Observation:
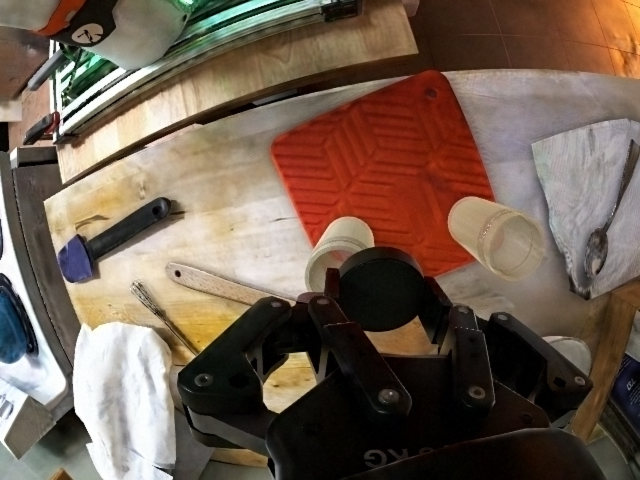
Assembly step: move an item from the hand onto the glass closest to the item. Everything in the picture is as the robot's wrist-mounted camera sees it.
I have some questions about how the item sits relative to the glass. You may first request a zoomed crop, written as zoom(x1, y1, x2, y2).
zoom(220, 170, 500, 450)
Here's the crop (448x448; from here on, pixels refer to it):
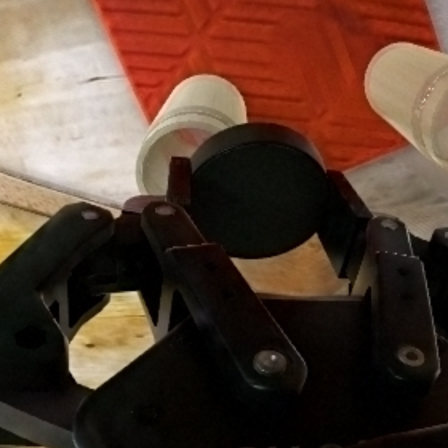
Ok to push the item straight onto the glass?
Not yet. Swing the item's tail end 4° left and 14° toward the camera, pivoting on its leading end. Shift the item 24.0 mm left and 5.6 mm away from the camera. Then guide it straight on.
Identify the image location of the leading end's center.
(254, 184)
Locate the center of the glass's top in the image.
(190, 175)
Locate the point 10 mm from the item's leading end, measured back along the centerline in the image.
(257, 202)
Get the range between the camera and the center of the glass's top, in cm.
18.7 cm
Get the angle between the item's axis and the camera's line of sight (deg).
37
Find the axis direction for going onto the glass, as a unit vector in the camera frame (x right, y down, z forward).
[0.15, -0.24, 0.96]
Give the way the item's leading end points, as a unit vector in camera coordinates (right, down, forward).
[0.09, -0.46, 0.88]
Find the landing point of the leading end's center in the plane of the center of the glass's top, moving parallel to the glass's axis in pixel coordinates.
(253, 167)
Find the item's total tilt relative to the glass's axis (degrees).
14
